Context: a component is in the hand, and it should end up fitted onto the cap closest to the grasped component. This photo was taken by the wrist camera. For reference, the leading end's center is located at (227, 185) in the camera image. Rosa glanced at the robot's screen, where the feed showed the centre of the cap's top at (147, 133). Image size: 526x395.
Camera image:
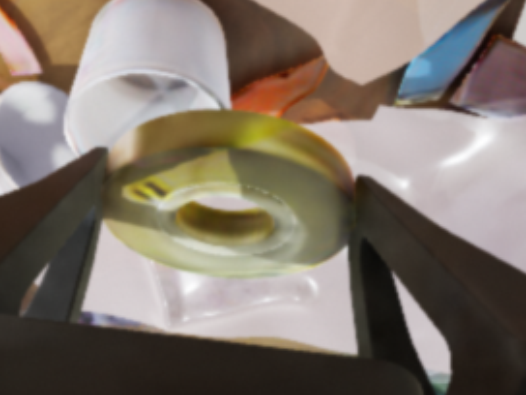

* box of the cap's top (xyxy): [63, 69, 233, 187]
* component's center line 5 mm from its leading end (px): (226, 203)
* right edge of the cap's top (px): (233, 137)
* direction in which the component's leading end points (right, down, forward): [0.11, -0.73, 0.68]
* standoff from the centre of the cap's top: 17.7 mm
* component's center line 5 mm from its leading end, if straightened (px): (227, 202)
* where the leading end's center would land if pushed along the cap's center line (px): (226, 129)

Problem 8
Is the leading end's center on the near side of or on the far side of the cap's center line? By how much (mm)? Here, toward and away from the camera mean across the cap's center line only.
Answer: near side, 2.8 mm

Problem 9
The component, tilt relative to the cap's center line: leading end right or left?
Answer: right

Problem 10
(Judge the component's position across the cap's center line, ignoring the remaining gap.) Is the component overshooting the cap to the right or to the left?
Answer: right

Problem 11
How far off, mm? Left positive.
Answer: -20.0 mm

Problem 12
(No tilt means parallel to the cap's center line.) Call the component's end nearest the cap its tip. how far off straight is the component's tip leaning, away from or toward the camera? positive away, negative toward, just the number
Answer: -7°

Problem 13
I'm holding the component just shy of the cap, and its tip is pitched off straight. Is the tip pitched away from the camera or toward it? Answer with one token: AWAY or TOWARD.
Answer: TOWARD
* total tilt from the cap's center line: 8°
